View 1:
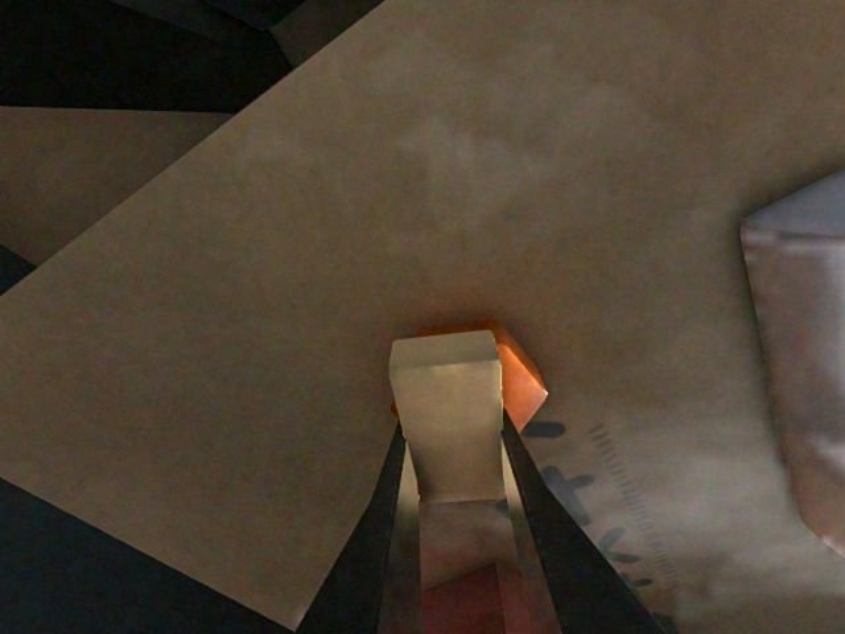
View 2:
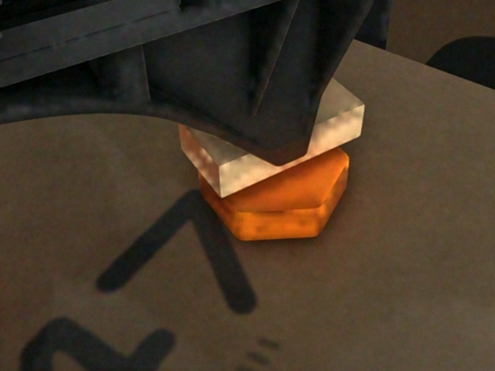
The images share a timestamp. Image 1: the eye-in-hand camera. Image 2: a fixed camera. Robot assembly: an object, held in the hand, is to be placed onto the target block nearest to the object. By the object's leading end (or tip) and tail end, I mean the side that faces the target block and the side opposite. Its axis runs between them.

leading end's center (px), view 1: (451, 406)
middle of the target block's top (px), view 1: (467, 403)
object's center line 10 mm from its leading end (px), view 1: (453, 430)
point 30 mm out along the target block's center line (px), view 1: (477, 486)
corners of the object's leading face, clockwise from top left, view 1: (392, 338), (491, 327), (498, 460), (421, 466)
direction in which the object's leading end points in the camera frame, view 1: [0.02, -0.49, 0.87]
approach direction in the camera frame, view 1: [0.02, -0.51, 0.86]
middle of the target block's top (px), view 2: (273, 160)
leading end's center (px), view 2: (271, 143)
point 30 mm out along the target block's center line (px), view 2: (273, 91)
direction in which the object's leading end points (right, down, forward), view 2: [0.02, 0.70, 0.71]
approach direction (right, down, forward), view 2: [0.04, 0.70, 0.71]
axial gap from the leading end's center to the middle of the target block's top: 3.0 mm
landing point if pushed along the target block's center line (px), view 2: (271, 149)
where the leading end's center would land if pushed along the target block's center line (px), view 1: (451, 399)
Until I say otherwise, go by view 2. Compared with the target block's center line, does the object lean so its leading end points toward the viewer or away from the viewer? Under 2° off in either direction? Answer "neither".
neither
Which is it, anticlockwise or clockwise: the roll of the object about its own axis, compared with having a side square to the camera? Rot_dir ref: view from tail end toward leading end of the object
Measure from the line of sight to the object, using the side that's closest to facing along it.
anticlockwise
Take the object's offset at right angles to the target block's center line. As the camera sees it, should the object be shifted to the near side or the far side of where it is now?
the near side
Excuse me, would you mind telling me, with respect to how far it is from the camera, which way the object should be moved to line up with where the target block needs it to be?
Nearer the camera
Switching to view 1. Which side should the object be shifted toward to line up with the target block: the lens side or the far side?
the far side
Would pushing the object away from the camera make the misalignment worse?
No
